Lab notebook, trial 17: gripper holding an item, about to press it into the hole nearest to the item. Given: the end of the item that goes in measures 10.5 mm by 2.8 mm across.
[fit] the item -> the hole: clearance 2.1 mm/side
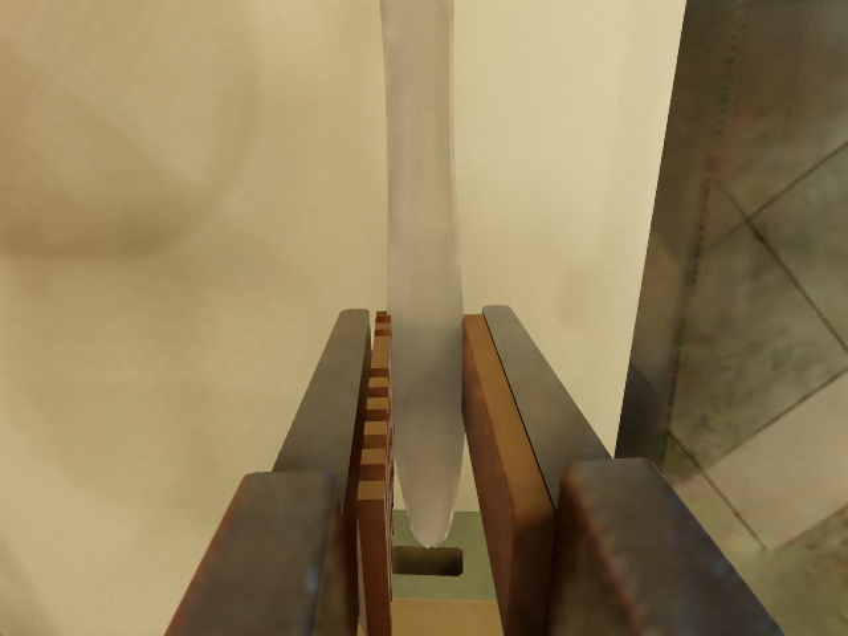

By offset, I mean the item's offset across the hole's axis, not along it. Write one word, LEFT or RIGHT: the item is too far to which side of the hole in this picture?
RIGHT

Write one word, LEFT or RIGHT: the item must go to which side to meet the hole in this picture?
LEFT

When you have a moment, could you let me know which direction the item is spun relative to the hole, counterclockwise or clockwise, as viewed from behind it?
Counterclockwise

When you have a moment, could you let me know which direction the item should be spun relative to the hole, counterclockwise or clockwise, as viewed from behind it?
Clockwise

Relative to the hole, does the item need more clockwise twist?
Yes.

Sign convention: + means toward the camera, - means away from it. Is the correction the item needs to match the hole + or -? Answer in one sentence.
The correction is -.

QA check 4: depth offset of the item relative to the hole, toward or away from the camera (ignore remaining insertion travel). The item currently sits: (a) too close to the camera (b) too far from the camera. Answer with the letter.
a

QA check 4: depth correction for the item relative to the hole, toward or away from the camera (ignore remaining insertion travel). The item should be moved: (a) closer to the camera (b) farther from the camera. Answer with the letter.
b

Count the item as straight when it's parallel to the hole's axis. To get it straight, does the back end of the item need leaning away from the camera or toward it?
Toward the camera

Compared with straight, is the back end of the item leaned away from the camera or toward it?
Away from the camera

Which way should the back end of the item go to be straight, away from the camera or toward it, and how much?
Toward the camera, 5 degrees.
